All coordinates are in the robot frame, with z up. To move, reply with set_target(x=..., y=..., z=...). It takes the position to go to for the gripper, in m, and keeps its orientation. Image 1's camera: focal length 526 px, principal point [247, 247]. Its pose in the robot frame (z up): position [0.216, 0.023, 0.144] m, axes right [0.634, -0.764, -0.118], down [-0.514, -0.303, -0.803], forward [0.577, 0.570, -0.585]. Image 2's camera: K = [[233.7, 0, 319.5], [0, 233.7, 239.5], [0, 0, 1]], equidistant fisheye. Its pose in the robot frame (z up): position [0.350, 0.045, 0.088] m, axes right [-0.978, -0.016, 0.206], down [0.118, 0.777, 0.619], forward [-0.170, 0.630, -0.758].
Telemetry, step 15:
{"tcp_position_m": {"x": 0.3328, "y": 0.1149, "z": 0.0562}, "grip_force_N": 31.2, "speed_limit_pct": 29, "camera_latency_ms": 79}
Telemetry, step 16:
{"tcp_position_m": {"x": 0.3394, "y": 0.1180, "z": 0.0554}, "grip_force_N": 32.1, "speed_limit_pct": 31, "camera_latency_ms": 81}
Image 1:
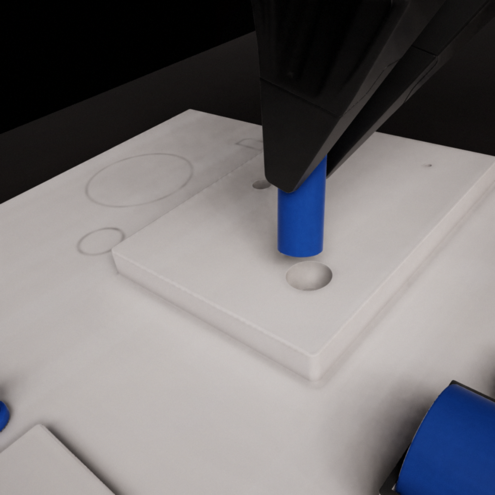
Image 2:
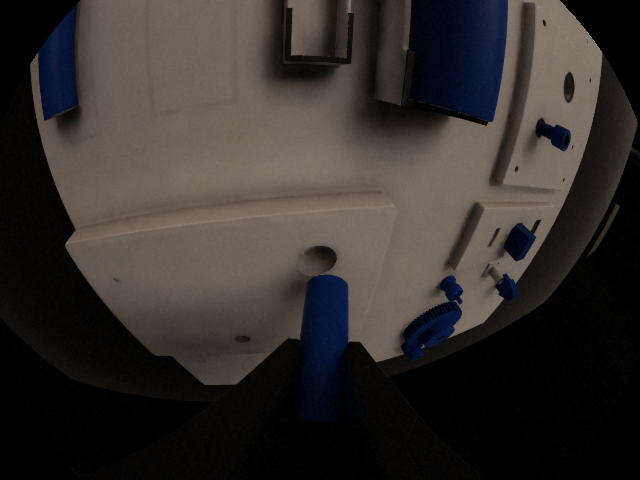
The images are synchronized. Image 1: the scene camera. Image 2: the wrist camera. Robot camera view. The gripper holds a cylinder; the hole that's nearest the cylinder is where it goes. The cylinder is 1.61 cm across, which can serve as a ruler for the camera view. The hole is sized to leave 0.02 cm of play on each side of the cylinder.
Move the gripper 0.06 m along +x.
set_target(x=0.3994, y=0.1180, z=0.0554)
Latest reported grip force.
32.1 N
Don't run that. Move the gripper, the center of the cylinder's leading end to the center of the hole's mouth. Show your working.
Now at {"x": 0.3394, "y": 0.1180, "z": 0.0554}
Move by {"x": 0.0017, "y": -0.0019, "z": -0.0121}
x: 0.3394 + 0.0017 = 0.3411
y: 0.1180 - 0.0019 = 0.1161
z: 0.0554 - 0.0121 = 0.0433
Answer: set_target(x=0.3411, y=0.1161, z=0.0433)
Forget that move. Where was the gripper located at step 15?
{"x": 0.3328, "y": 0.1149, "z": 0.0562}
